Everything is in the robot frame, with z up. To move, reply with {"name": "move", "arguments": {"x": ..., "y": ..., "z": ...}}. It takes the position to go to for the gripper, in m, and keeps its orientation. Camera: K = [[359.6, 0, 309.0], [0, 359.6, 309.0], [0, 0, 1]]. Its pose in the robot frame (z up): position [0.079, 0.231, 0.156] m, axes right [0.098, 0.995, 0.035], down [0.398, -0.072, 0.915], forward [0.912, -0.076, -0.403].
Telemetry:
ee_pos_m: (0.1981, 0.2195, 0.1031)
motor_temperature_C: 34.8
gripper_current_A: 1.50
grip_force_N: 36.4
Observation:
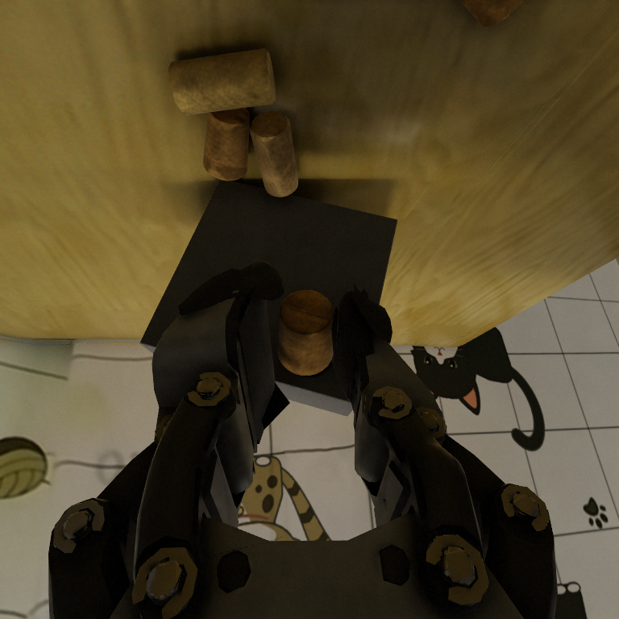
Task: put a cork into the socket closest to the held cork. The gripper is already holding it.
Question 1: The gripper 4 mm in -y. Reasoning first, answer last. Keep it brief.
Now at (0.1981, 0.2195, 0.1031)
Move by (0.0000, -0.0040, 0.0000)
x: 0.1981 + 0.0000 = 0.1981
y: 0.2195 - 0.0040 = 0.2155
z: 0.1031 + 0.0000 = 0.1031
So: {"name": "move", "arguments": {"x": 0.1981, "y": 0.2155, "z": 0.1031}}
